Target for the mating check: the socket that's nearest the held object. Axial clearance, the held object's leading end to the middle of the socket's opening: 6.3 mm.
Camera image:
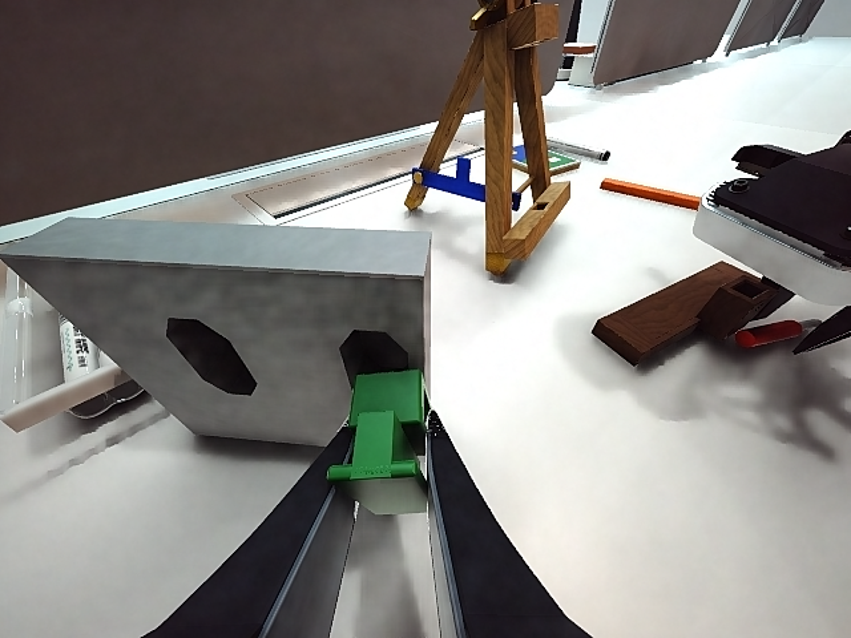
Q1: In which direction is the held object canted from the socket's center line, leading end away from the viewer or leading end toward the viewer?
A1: toward

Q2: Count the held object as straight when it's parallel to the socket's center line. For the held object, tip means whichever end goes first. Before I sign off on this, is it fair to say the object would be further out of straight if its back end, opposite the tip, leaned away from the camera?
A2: Yes

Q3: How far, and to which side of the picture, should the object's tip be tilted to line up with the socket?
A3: 7° to the right

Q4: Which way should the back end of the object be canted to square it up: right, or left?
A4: It should be canted left.

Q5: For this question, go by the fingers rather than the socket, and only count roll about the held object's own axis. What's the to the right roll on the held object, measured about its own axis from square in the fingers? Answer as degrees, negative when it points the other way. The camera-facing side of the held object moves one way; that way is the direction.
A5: -8

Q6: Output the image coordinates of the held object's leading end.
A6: (396, 390)

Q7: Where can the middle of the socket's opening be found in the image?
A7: (377, 373)

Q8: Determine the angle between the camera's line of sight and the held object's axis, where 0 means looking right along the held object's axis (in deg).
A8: 62°

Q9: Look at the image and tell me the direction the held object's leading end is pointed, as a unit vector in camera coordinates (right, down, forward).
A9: [-0.02, -0.75, 0.66]

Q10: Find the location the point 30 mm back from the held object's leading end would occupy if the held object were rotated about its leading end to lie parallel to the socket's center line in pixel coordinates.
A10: (379, 480)

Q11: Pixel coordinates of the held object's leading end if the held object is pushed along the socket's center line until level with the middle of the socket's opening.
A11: (399, 376)

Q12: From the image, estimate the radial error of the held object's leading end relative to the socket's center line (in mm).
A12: 8 mm
